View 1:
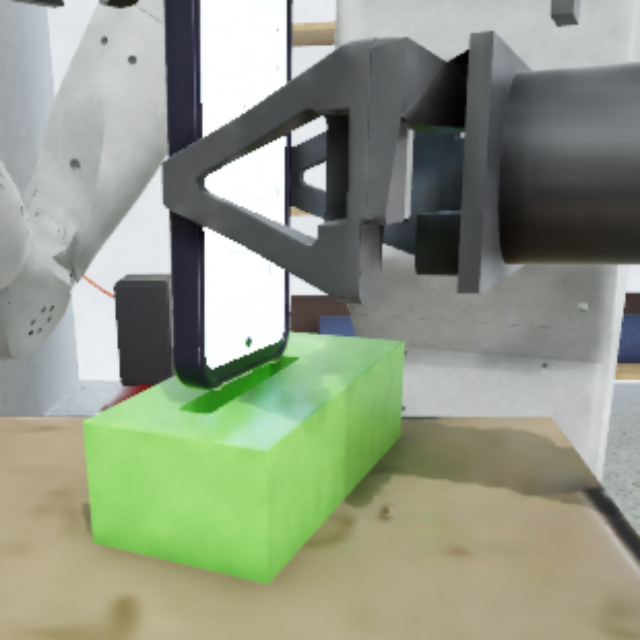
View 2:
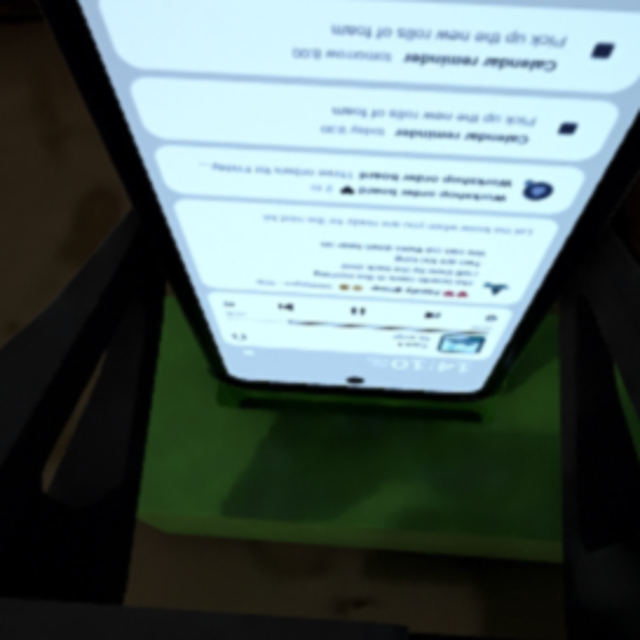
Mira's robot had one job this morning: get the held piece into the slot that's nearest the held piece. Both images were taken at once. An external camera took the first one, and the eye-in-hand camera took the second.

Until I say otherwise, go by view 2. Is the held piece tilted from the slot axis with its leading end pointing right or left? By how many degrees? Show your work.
Leading end at [354, 380]
50 mm back along its center line: [359, 301]
If it were straight, that would be at [346, 303]
The difference has a component of 13.0 px right
At about 4.42 px/mm, that's 13.0 / 4.42 = 2.9 mm
Its upper end leans asin(2.9 / 50) = 3° that way, so its leading end points left
=> Left, 3°
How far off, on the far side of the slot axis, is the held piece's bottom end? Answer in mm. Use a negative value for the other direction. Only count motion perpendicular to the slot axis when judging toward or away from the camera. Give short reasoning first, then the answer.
View 2: leading end at [354, 380], slot at [354, 393]
View 1: leading end at [237, 374], slot at [244, 381]
Let g be the gap along the axis, d the offset away from view 2's camera, and s the offset to the right in view 2
s ≈ 0.5 mm
In view 2 it looks 3.7 mm out along the axis: 0.34 g + 0.94 d = 3.7
In view 1 it looks 2.8 mm out along the axis: 0.96 g + 0.08 d + 0.27 s = 2.8
Solving: g = 2.5 mm, d = 3.0 mm
=> 3.0
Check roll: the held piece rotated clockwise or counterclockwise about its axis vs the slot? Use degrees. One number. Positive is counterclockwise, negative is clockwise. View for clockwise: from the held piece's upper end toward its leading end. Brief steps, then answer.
Across its leading end, its midline runs from [241, 374] to [469, 387]
Matched to the slot, that would run from [241, 372] to [469, 389]
So it's rolled about 1° counterclockwise
=> 1
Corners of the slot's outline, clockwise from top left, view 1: [175, 410], [272, 354], [301, 357], [209, 414]
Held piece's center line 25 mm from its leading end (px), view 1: [236, 309]
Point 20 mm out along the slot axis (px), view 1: [243, 330]
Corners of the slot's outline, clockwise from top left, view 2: [221, 365], [495, 380], [496, 423], [214, 406]
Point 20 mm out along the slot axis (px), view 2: [351, 368]
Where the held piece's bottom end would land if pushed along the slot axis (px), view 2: [355, 383]
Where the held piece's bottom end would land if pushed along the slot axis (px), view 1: [237, 380]
